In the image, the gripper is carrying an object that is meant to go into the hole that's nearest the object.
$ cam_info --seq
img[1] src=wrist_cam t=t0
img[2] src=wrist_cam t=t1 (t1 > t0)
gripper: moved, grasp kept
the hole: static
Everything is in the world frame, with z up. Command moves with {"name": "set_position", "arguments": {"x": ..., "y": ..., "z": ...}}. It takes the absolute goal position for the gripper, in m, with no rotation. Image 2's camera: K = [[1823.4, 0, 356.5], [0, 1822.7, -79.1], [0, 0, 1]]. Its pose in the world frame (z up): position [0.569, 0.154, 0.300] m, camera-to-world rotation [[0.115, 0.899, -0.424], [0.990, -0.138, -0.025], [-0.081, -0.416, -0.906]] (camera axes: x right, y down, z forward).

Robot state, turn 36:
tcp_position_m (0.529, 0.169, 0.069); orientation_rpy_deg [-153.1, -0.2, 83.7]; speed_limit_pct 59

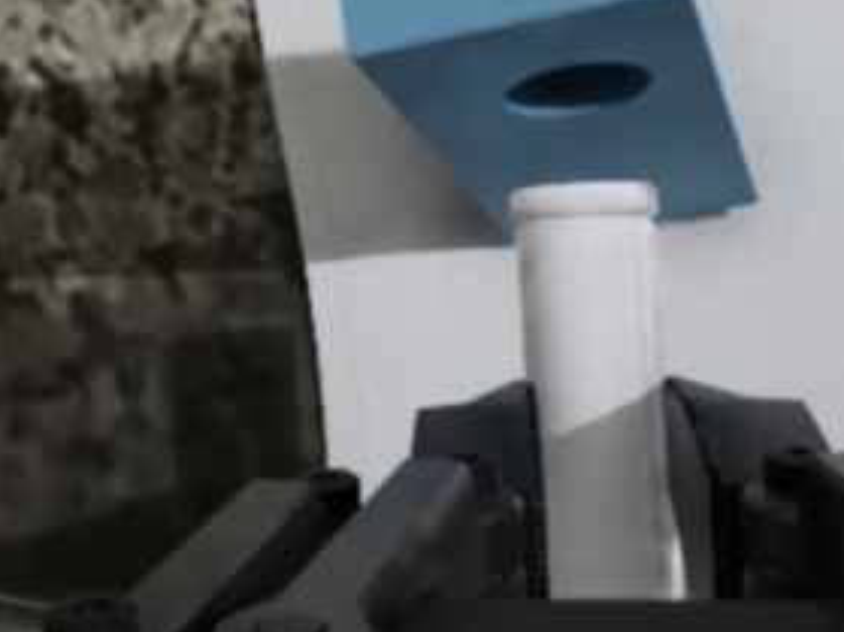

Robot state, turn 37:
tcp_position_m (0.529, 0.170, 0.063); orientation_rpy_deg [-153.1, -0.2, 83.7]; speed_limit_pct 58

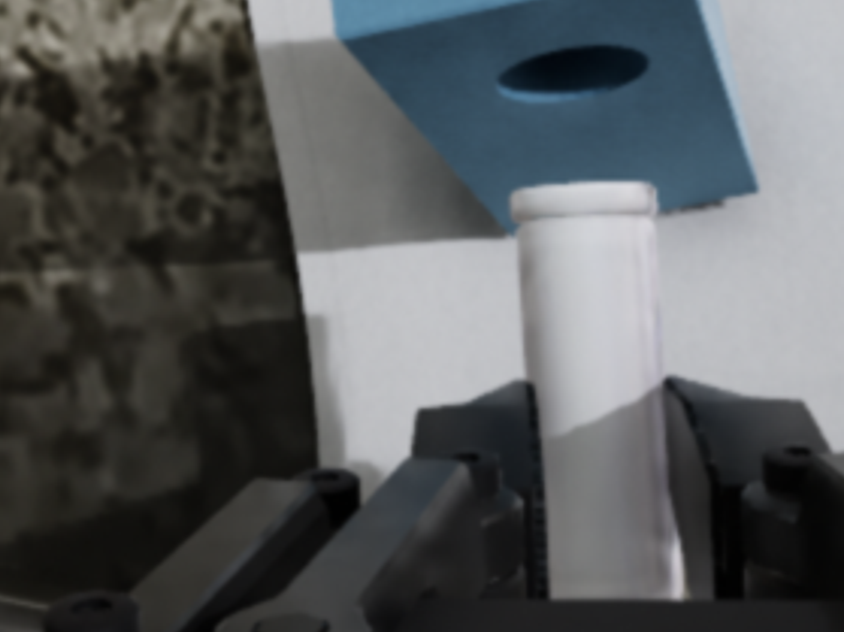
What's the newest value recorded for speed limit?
58%
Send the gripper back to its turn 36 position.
{"name": "set_position", "arguments": {"x": 0.529, "y": 0.169, "z": 0.069}}
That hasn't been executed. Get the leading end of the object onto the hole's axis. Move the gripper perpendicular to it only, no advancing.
{"name": "set_position", "arguments": {"x": 0.529, "y": 0.171, "z": 0.069}}
